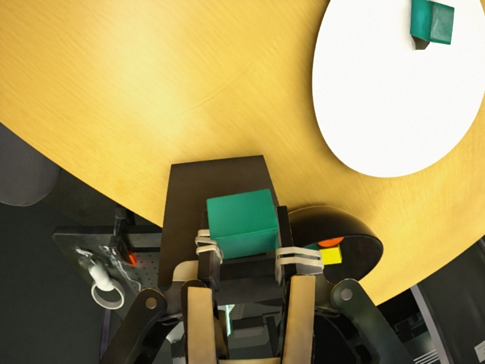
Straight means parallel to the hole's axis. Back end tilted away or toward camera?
toward
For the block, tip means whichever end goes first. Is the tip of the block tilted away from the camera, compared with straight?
Yes
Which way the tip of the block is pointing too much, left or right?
It points too much to the right.
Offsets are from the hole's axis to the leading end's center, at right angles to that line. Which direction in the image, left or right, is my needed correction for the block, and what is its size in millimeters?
Left, 2.3 mm
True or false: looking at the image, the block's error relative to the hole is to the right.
True
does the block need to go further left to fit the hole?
yes
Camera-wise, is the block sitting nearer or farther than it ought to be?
nearer
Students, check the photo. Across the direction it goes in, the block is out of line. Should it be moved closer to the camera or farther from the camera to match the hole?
Farther
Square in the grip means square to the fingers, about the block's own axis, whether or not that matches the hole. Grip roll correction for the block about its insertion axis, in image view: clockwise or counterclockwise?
clockwise
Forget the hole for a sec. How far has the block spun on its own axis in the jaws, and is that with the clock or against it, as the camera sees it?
6 degrees against the clock
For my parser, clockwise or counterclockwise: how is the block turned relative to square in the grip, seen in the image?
counterclockwise
